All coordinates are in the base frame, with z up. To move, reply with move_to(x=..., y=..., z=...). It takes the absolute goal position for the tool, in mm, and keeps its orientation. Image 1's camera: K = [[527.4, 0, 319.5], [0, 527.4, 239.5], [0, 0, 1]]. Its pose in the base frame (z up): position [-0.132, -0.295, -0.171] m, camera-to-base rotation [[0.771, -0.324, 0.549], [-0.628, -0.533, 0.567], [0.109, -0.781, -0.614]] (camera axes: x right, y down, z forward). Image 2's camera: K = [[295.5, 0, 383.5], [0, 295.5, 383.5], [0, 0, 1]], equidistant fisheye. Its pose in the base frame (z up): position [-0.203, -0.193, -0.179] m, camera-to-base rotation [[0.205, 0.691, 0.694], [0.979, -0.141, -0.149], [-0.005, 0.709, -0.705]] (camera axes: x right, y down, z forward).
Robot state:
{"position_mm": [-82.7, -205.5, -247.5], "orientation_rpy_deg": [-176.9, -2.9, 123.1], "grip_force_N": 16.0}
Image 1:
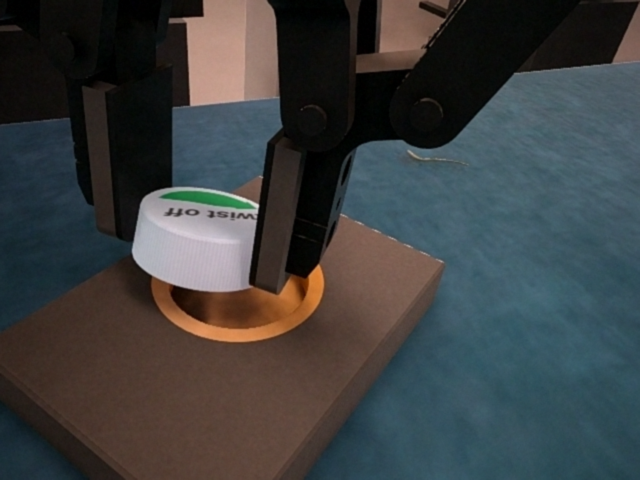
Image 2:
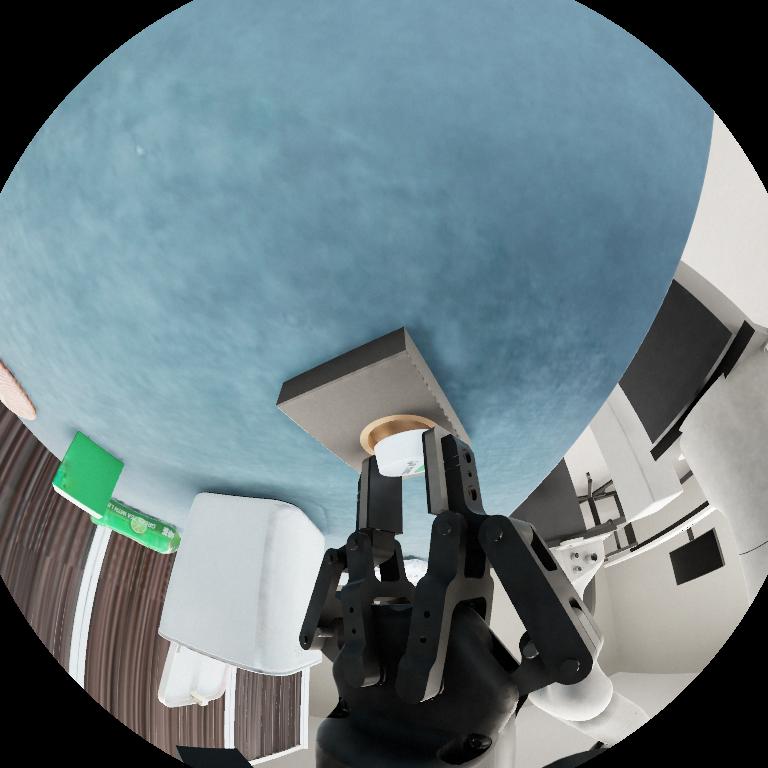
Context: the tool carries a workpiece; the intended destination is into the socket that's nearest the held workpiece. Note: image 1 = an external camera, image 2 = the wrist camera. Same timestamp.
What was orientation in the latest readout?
[-176.9, -2.9, 123.1]

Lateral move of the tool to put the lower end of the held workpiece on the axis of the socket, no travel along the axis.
move_to(x=-74.8, y=-209.6, z=-247.5)
